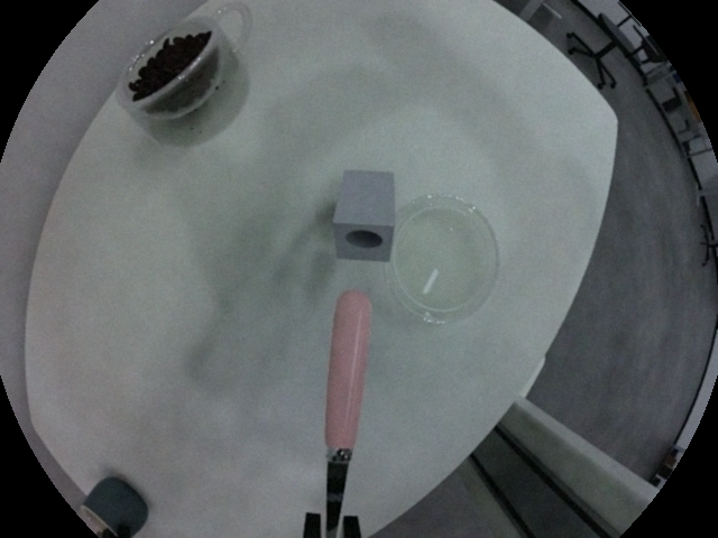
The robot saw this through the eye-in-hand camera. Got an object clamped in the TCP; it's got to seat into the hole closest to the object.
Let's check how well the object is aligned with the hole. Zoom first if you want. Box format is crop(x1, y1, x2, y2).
crop(170, 200, 430, 460)
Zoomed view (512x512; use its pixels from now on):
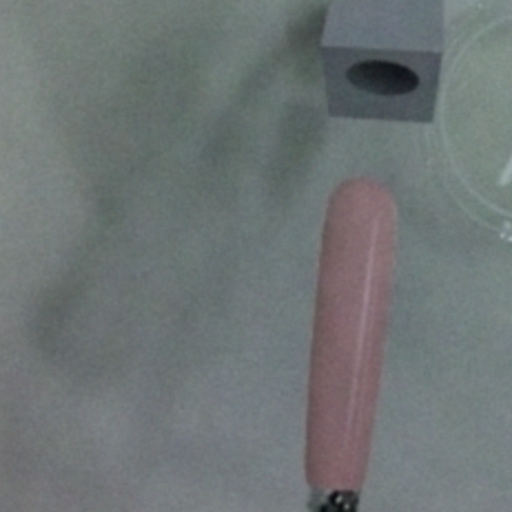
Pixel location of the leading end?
[364, 178]
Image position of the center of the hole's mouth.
[382, 78]
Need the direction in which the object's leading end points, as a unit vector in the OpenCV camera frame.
[0.09, -0.92, 0.38]
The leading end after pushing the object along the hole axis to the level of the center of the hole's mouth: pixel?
[373, 93]
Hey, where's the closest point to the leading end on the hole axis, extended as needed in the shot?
[374, 164]
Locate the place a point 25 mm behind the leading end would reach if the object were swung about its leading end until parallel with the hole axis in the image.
[352, 291]
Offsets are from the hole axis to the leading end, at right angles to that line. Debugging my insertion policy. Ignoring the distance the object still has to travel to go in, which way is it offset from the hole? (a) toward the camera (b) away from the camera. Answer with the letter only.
b
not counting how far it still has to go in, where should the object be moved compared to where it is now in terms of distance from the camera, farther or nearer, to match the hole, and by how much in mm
nearer, 5.7 mm
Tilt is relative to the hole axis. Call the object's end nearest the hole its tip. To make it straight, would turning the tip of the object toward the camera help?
No
